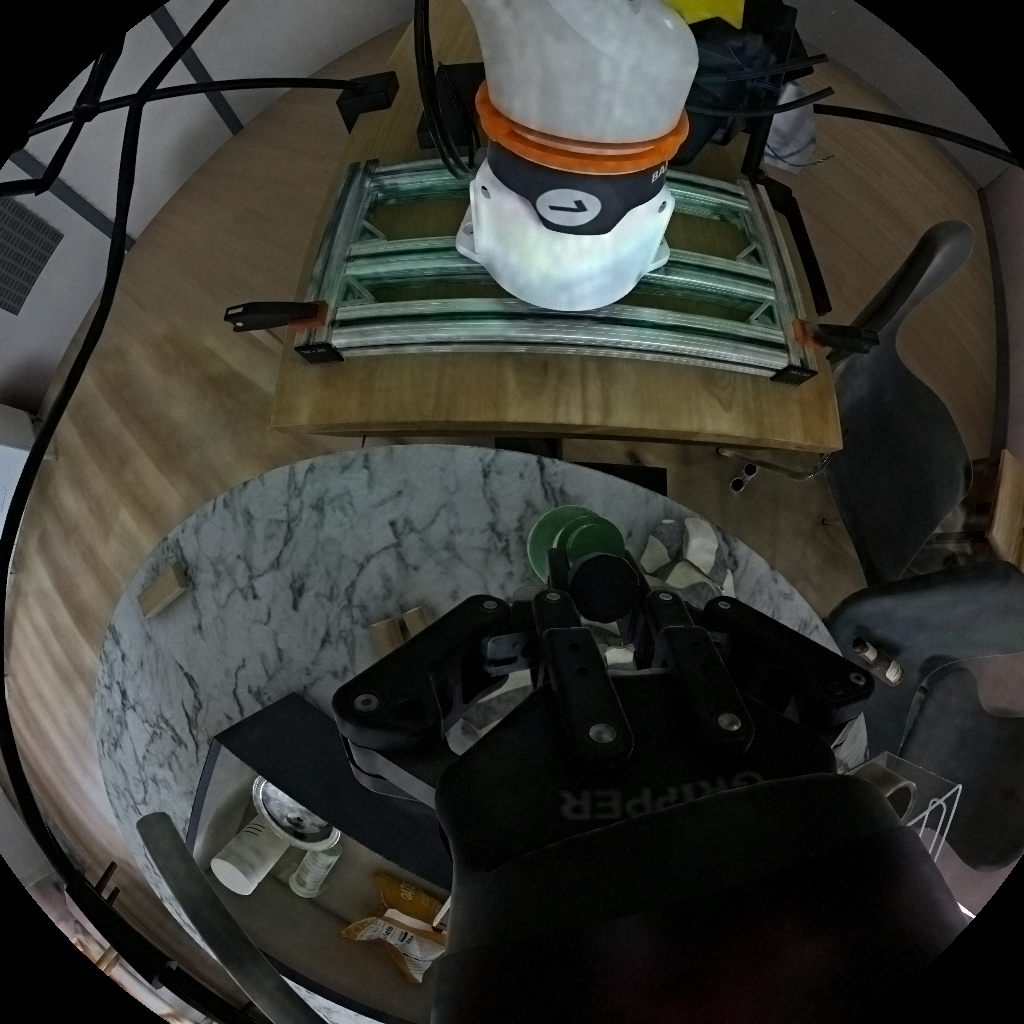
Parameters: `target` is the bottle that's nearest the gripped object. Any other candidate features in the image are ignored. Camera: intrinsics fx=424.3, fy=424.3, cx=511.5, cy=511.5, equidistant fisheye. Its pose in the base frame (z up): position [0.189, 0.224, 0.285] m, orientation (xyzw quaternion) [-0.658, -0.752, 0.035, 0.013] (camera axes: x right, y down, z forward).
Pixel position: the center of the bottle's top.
[598, 551]
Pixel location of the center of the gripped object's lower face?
[597, 584]
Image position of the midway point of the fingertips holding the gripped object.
[585, 570]
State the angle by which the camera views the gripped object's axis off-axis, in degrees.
12
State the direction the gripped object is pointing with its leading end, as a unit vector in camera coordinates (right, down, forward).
[0.02, 0.05, 1.00]
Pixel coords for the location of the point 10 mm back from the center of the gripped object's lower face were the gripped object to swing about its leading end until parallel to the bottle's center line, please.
[602, 587]
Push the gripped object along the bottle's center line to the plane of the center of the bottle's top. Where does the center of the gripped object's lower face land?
[594, 583]
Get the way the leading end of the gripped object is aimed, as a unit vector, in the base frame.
[-0.02, -0.01, -1.00]
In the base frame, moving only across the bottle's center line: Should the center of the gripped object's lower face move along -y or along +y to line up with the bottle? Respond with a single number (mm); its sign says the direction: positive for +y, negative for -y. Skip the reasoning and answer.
0.0
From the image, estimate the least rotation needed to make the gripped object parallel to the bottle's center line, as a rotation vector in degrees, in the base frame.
[0, -1, 0]
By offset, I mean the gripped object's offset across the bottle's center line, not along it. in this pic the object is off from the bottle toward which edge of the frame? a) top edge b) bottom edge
b
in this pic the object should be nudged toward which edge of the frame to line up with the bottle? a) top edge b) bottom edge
a
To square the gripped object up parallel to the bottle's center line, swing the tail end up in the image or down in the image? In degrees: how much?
1° up
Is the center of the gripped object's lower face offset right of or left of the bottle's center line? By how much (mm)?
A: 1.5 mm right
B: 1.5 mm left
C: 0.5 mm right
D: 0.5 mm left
B
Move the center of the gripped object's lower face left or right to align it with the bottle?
Right
